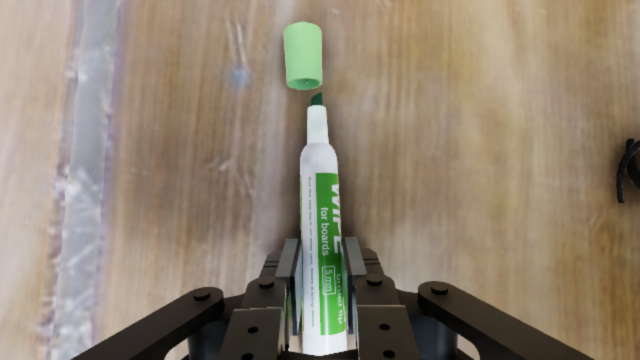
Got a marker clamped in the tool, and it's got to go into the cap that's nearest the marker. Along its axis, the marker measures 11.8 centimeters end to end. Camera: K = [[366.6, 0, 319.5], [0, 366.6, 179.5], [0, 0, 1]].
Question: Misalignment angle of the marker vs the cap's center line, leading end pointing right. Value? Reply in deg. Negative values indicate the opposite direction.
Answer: 1

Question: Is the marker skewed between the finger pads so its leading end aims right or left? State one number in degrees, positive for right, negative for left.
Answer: 0
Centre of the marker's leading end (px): [318, 92]
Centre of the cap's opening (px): [304, 84]
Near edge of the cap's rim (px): [304, 78]
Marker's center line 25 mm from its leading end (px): [320, 148]
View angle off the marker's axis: 71 deg
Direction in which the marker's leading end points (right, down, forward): [-0.03, -0.99, 0.10]
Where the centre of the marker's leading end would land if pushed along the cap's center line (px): [317, 82]
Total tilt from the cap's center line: 1 deg
